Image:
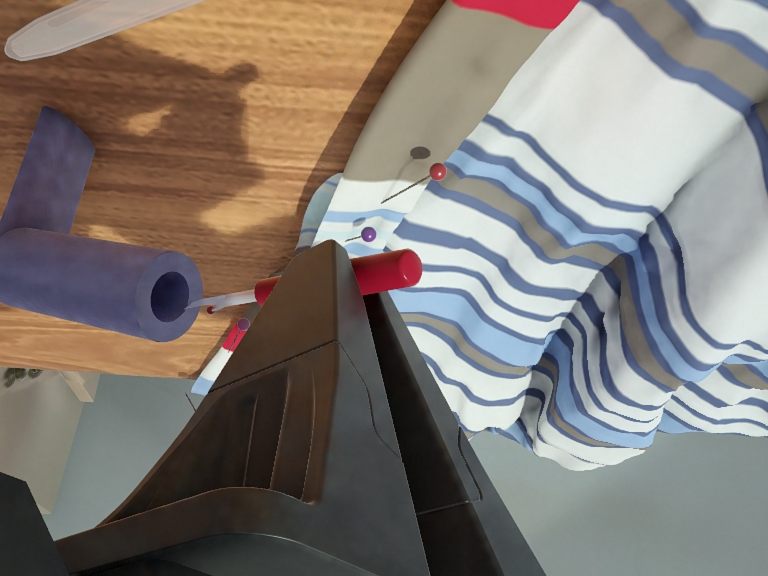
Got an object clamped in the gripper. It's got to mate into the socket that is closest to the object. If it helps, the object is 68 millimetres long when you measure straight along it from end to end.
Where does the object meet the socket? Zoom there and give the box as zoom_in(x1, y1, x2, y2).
zoom_in(100, 190, 300, 390)
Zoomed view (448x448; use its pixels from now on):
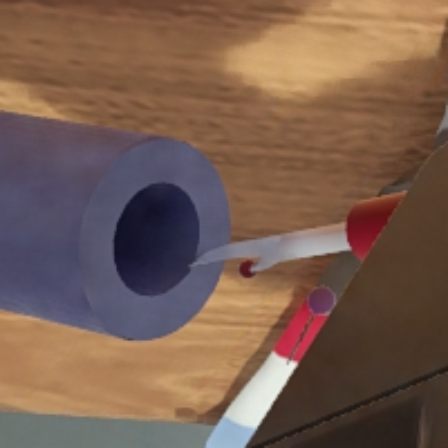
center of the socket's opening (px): x=158, y=240
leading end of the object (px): x=187, y=263
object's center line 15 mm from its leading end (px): x=277, y=247
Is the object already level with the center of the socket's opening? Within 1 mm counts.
yes
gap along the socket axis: 0.7 mm
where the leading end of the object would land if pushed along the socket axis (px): x=182, y=262
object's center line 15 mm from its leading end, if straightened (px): x=297, y=286
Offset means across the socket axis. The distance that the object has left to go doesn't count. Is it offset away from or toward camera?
Away
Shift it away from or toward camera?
Toward
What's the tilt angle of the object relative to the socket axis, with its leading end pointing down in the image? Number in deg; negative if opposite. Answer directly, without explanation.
13
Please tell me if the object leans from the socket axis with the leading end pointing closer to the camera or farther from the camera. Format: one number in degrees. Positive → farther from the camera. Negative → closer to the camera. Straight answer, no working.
13
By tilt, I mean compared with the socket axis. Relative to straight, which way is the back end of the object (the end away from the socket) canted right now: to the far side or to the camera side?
Camera side
